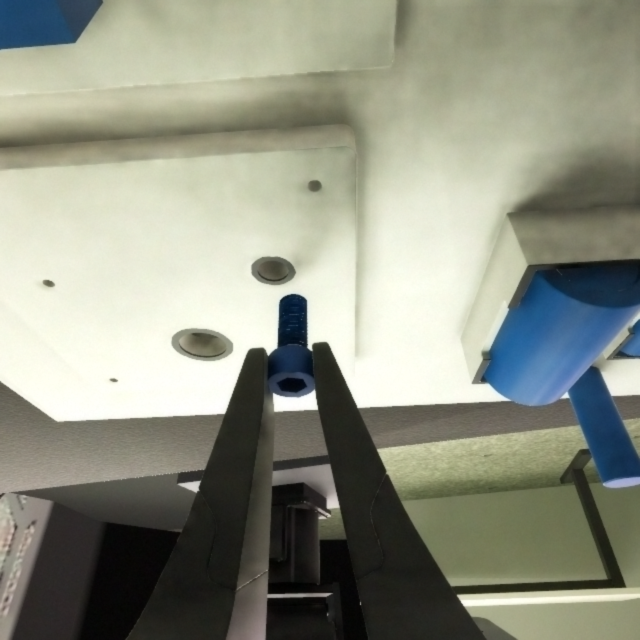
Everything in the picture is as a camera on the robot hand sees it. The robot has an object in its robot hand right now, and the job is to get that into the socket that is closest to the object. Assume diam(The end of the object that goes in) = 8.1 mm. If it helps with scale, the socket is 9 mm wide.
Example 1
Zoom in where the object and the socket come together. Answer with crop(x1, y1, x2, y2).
crop(180, 220, 360, 400)
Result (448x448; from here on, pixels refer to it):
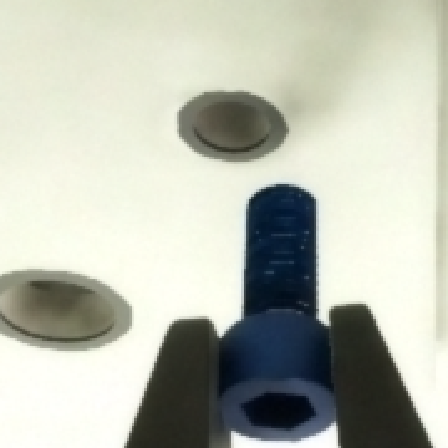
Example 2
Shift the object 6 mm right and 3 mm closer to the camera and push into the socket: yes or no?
No. That move goes the wrong way. Swing the object's tail end 5° farther from the camera, pivoting on its leading end. Move the object 6 mm left and 3 mm closer to the camera. Then push it straight in.
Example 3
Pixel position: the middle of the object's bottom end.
(281, 204)
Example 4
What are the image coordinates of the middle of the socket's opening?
(231, 127)
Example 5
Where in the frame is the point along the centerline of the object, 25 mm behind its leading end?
(279, 385)
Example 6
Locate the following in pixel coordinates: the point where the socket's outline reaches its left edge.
(192, 126)
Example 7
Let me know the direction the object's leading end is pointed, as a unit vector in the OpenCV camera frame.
[-0.03, -0.76, 0.65]
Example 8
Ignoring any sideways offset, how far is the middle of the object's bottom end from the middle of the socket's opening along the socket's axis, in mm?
9 mm
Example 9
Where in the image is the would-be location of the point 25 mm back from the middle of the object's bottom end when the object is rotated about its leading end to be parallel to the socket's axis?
(278, 396)
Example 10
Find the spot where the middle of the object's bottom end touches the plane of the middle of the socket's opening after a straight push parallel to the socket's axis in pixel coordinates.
(282, 148)
